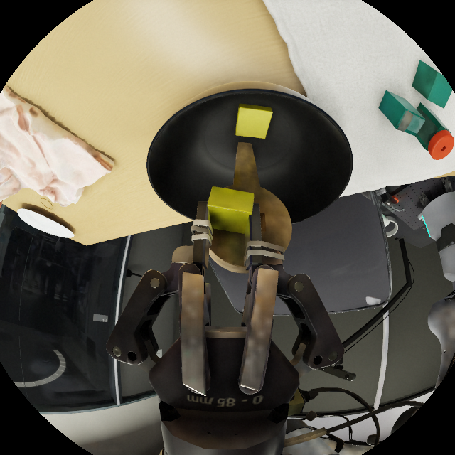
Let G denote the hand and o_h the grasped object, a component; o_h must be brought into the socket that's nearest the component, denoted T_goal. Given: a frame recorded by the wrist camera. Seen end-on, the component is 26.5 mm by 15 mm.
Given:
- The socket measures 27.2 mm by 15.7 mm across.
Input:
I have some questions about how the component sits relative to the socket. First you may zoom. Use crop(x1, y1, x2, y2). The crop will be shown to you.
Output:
crop(170, 140, 300, 270)
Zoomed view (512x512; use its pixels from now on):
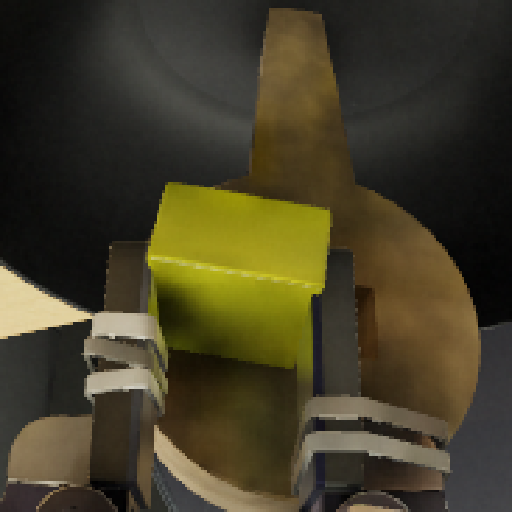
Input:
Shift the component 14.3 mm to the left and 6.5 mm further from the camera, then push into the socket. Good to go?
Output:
No. That move goes the wrong way. Swing the component's tail end 2 deg nearer to the camera, pivoting on its leading end. Roll it 8 deg anticlockwise, as seen from its tail end. Move the component 14.3 mm to the right and 6.5 mm further from the camera. Then push it straight in.
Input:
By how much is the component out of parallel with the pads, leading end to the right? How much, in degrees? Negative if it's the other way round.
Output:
-3
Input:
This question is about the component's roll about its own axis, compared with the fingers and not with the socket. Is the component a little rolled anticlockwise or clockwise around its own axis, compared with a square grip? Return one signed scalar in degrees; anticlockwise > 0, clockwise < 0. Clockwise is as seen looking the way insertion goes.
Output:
-8
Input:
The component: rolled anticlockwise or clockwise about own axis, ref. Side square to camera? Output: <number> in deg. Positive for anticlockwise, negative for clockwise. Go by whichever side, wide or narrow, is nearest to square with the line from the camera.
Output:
-1
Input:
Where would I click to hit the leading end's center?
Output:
(228, 322)
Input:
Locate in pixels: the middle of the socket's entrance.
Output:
(308, 318)
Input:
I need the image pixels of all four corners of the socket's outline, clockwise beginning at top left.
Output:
(238, 278), (373, 287), (378, 359), (237, 352)
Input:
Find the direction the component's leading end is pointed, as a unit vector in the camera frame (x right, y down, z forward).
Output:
[-0.07, 0.44, 0.90]
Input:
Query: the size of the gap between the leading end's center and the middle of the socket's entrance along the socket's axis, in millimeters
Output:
2.0
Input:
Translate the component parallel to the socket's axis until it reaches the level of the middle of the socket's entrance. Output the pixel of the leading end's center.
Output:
(227, 327)
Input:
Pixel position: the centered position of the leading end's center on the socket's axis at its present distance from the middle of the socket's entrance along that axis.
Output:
(310, 314)
